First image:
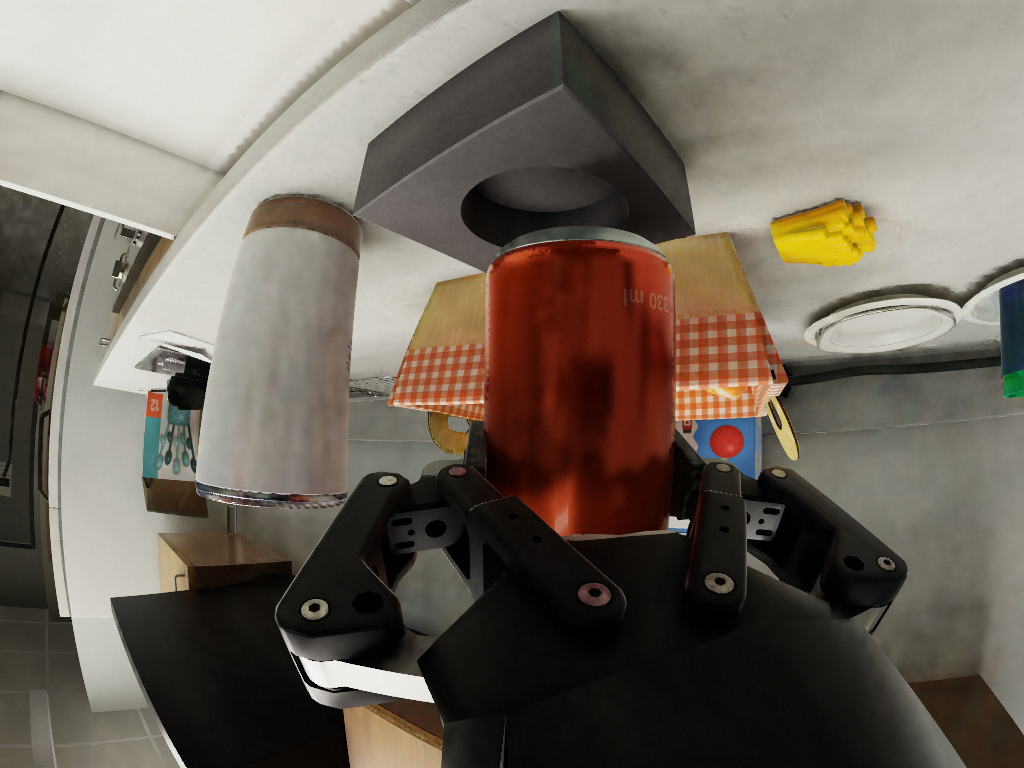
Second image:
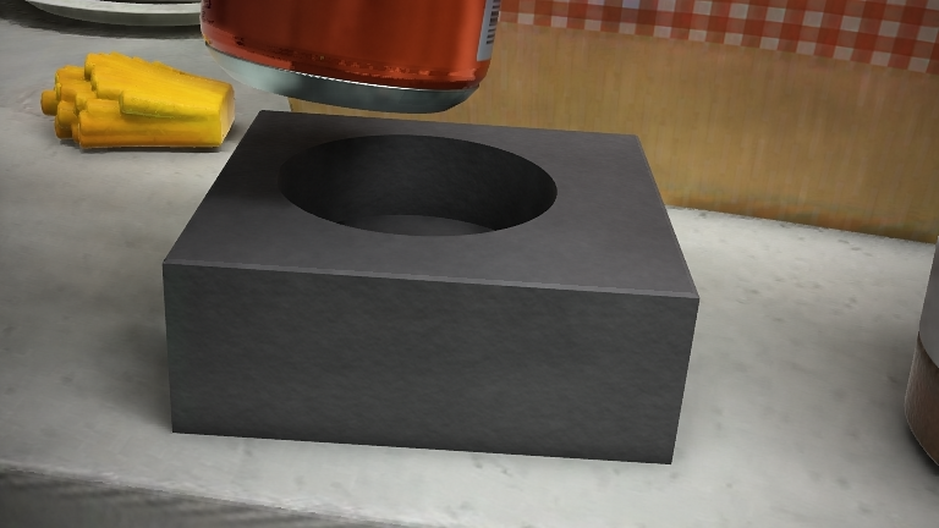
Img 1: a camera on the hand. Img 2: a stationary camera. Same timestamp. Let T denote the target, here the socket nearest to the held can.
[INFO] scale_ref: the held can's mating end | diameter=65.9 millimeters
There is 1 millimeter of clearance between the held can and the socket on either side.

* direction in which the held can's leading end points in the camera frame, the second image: [-0.17, 0.94, 0.29]
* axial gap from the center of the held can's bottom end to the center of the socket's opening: 22.5 mm
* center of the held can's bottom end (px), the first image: (579, 249)
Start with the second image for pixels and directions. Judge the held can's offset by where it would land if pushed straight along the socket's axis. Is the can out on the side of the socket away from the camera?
No
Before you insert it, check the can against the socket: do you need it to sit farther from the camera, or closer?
Farther
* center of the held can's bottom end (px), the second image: (341, 88)
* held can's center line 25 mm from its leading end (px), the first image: (580, 318)
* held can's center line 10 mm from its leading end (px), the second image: (347, 45)
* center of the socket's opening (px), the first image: (544, 216)
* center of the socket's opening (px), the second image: (417, 179)
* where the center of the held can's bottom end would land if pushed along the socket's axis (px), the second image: (339, 179)
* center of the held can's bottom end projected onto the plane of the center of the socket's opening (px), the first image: (578, 198)
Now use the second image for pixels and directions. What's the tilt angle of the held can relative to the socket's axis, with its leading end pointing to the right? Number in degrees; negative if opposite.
-6
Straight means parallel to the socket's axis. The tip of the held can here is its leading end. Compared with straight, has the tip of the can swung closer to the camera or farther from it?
closer
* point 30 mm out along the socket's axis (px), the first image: (544, 283)
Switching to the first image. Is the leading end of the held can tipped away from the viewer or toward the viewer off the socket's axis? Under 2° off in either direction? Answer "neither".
toward
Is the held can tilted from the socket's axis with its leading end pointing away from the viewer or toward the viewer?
toward
